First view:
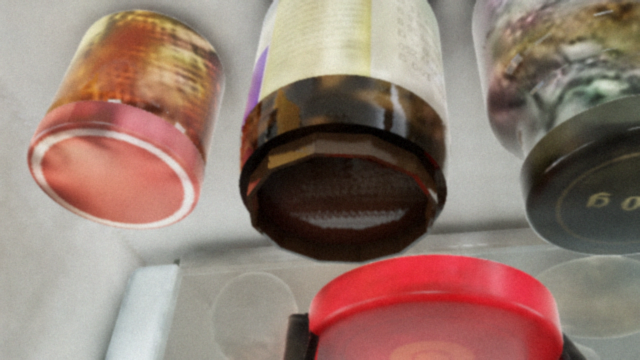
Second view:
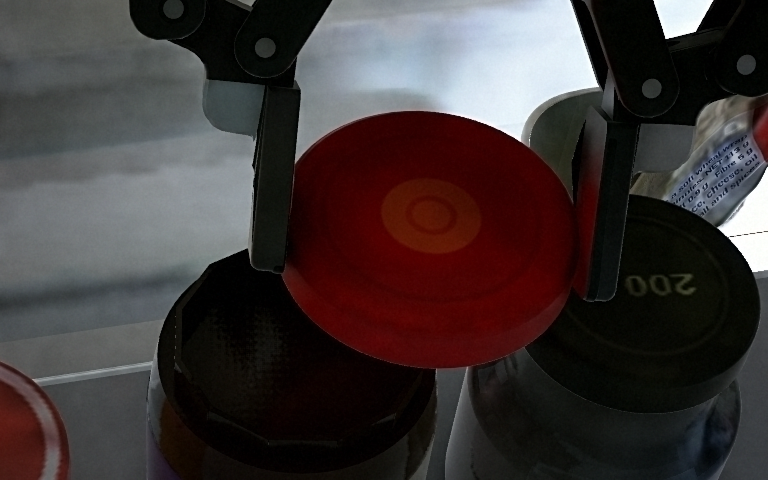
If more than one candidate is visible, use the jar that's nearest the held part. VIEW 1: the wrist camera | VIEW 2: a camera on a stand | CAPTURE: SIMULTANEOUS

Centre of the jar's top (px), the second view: x=299, y=336
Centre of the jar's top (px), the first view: x=340, y=215

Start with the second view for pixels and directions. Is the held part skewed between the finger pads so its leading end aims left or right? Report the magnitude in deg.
Right, 1.5°
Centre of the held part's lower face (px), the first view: x=429, y=319
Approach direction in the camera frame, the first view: [0.06, -0.77, 0.63]

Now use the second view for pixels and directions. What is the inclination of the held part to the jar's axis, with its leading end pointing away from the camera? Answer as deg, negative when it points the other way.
-0.7
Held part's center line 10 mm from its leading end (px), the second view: x=430, y=218
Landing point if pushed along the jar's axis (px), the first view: x=422, y=219
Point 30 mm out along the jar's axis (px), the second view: x=309, y=251
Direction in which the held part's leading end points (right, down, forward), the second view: [-0.10, 0.65, 0.75]
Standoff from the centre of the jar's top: 32.4 mm

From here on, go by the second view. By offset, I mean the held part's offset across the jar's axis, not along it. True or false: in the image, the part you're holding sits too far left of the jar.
False
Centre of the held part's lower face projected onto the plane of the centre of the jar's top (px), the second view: x=407, y=340

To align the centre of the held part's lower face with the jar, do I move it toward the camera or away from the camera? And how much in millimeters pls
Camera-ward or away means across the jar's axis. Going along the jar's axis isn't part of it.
Toward, 3.7 mm

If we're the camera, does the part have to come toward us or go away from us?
toward us
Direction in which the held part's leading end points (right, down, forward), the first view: [0.06, -0.77, 0.64]
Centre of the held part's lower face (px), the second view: x=425, y=249
